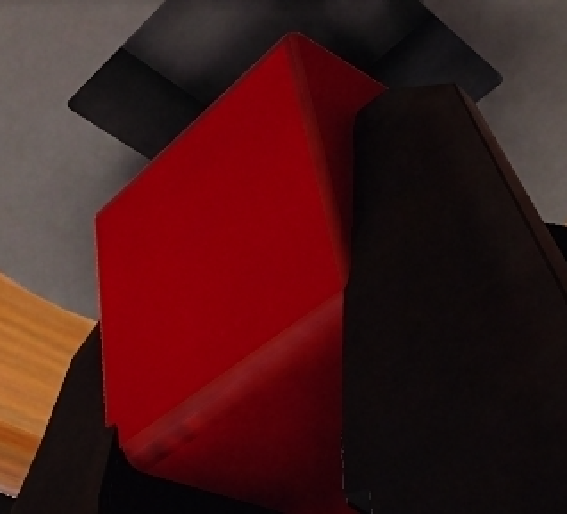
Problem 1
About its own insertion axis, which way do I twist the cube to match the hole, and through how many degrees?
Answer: Clockwise, through 3 degrees.
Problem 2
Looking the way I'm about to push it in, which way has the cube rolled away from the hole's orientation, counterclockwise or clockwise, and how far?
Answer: Counterclockwise, 3°.
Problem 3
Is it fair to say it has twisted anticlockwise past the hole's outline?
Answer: Yes
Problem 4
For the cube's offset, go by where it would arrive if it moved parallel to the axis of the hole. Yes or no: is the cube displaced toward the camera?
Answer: No
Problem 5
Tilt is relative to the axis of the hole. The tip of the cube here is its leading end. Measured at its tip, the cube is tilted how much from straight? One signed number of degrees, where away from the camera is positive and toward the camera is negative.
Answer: -7°
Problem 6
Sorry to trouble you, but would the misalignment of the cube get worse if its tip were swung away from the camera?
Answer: No
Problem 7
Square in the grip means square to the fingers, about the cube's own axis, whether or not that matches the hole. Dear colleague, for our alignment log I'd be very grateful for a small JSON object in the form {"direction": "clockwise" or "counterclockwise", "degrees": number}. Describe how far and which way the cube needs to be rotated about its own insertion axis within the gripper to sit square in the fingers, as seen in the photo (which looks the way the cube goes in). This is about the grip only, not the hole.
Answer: {"direction": "clockwise", "degrees": 2}
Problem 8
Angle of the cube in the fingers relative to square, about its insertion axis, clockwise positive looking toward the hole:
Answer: -2°
